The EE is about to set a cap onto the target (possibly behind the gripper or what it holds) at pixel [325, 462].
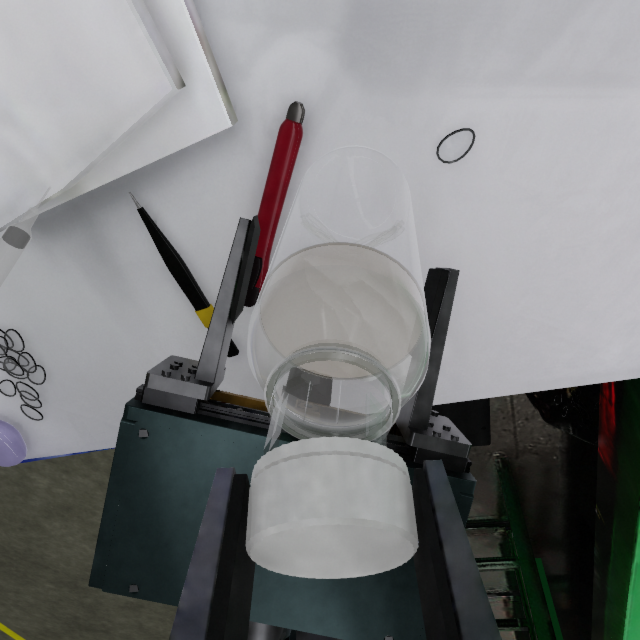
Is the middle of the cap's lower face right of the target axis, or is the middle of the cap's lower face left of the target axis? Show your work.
Leading end at (330, 475), target at (325, 462)
Gap along the axis ≈ 6.8 mm
Pushed straight on, it lands at (332, 453)
Its miss has a component of 5.9 px right
Scale that way ≈ 3.82 px/mm
Offset = 5.9 / 3.82 = 1.5 mm
Final answer: Right
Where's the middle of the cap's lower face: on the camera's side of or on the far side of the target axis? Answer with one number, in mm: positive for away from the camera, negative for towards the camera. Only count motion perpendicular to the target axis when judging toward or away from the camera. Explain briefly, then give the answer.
Leading end at (330, 475), target at (325, 462)
Gap along the axis ≈ 6.8 mm
Pushed straight on, it lands at (332, 453)
Its miss has a component of 10.1 px towards the camera
Scale that way ≈ 2.42 px/mm
Offset = 10.1 / 2.42 = 4.2 mm
Final answer: -4.2
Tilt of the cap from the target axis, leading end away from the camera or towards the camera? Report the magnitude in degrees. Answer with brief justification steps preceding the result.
If it were straight, the cap would be seen about 54° from end-on
It's seen about 65° from end-on
Its back end leans 65 - 54 = 11° away from the camera, so its leading end points towards the camera
Final answer: 11° towards
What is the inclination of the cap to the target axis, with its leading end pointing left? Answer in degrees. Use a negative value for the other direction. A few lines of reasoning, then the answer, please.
Leading end at (330, 475)
10 mm back along its center line: (331, 516)
If it were straight, that would be at (326, 512)
The difference has a component of 5.0 px right
At about 4.31 px/mm, that's 5.0 / 4.31 = 1.2 mm
Its back end leans asin(1.2 / 10) = 7° that way, so its leading end points left
Final answer: 7
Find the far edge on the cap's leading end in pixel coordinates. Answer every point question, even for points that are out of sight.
(325, 506)
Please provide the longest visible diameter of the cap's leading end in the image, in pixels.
156
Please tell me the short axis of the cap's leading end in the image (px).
70
